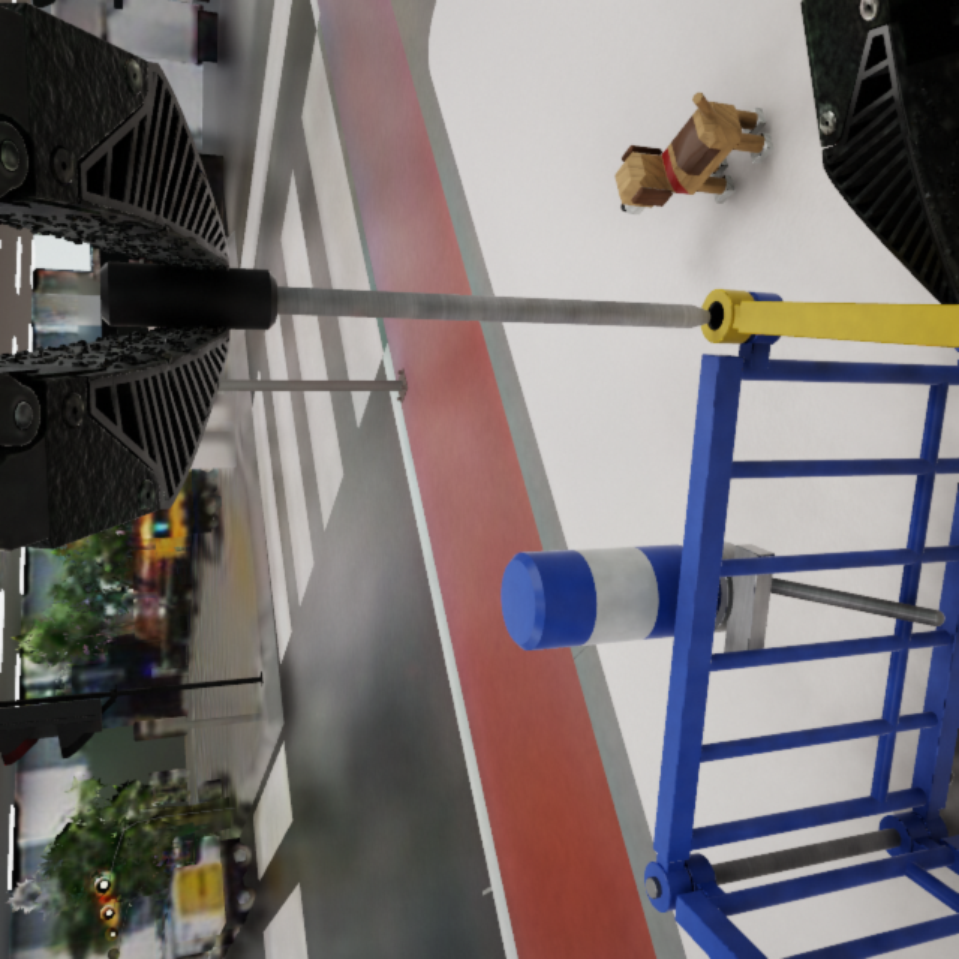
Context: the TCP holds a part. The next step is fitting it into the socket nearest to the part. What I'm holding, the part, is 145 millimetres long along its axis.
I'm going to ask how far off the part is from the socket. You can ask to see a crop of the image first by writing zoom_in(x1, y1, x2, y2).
zoom_in(610, 240, 760, 390)
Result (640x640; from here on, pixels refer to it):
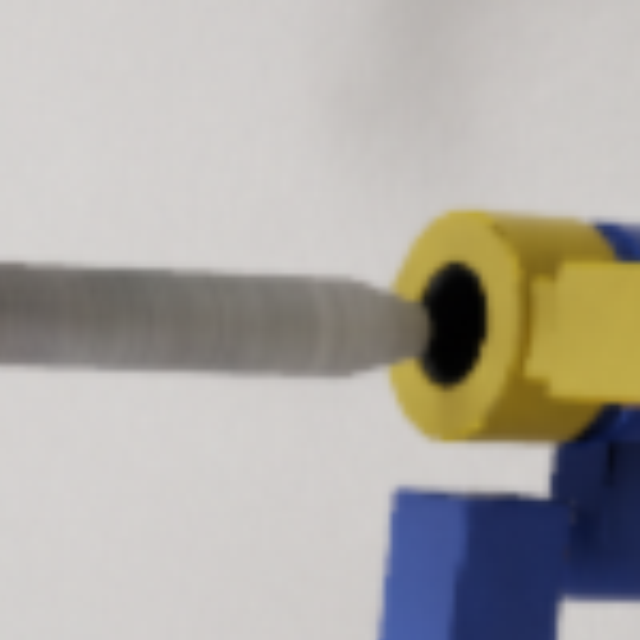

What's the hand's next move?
Shift the part 1.6 mm further from the camera. Then slide it straight in.
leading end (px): [414, 330]
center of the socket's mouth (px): [449, 325]
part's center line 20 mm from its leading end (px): [122, 319]
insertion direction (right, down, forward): [0.93, -0.02, 0.37]
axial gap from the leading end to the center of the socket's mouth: 3.6 mm
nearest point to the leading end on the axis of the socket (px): [399, 322]
